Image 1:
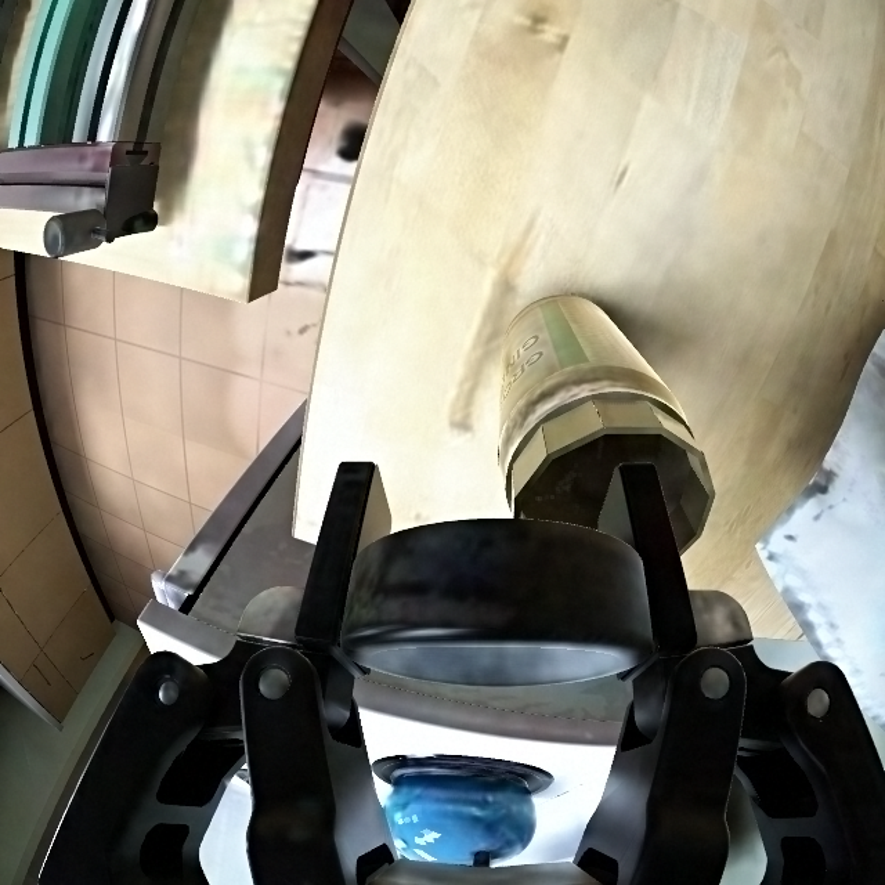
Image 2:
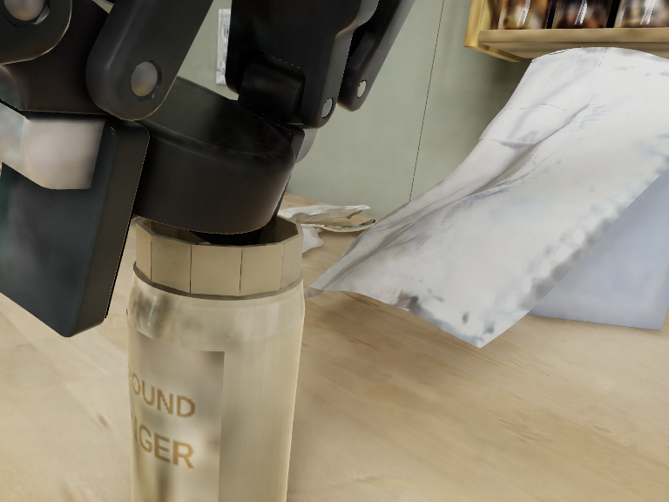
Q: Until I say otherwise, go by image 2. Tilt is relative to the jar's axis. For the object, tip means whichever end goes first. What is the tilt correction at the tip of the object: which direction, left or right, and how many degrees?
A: Right, 16.3°
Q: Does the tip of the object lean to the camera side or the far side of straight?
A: It leans to the far side, by 11.9°.
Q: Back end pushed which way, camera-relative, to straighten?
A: Away from the camera.
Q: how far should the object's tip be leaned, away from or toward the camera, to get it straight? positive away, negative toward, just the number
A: -11.9°
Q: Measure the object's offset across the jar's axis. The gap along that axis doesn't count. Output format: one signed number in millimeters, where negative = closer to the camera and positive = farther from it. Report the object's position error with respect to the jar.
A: -19
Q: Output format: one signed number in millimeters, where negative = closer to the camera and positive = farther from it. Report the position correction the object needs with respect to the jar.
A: 19
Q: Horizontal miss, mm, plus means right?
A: -14 mm
